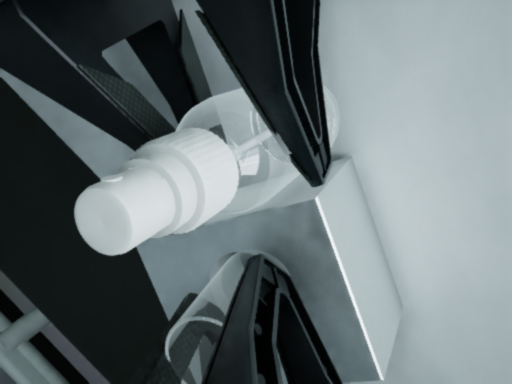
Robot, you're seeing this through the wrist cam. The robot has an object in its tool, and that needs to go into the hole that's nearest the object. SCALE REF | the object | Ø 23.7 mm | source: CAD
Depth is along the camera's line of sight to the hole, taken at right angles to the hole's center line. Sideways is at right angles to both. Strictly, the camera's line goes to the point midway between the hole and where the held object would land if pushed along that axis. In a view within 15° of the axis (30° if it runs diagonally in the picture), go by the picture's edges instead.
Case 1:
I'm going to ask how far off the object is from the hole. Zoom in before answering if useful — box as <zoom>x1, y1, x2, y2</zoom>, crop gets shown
<zoom>110, 124, 370, 384</zoom>
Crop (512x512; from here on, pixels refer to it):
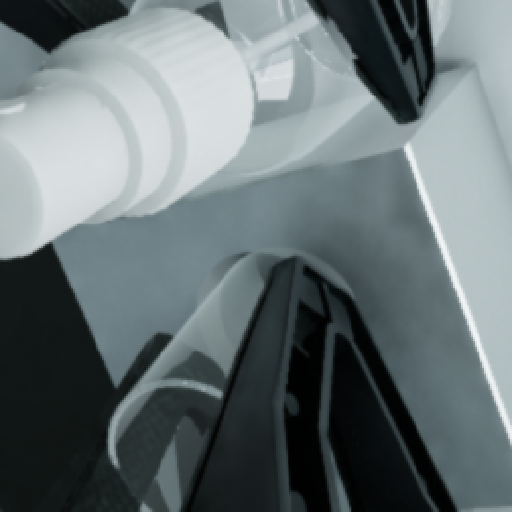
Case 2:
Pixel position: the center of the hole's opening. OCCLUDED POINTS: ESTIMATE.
[268, 325]
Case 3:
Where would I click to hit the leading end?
[288, 315]
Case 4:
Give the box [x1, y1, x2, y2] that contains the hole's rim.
[196, 252, 343, 396]
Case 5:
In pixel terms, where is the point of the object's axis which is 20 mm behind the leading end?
[246, 379]
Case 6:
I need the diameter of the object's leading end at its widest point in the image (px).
149
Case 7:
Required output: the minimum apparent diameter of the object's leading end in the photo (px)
125
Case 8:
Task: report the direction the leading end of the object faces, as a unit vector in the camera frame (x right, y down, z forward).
[0.30, -0.29, 0.91]
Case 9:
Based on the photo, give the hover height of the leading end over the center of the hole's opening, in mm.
4.5
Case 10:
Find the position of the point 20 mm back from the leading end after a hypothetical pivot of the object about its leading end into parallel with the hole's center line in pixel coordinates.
[234, 381]
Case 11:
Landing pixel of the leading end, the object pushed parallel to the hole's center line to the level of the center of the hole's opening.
[298, 302]
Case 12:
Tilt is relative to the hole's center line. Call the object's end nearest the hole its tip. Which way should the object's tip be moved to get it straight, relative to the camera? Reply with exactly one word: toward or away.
toward
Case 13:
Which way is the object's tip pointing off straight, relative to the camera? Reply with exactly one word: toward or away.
away
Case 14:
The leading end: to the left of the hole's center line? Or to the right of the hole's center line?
Right
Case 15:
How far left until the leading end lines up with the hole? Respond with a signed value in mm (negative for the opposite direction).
1.5
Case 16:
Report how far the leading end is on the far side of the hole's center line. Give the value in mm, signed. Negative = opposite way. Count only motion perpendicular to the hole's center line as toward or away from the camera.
-7.7
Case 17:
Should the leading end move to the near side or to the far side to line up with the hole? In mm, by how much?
7.7 mm to the far side
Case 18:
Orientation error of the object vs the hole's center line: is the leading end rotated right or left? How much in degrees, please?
3 deg left
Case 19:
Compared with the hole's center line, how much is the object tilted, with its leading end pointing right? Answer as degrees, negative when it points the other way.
-3
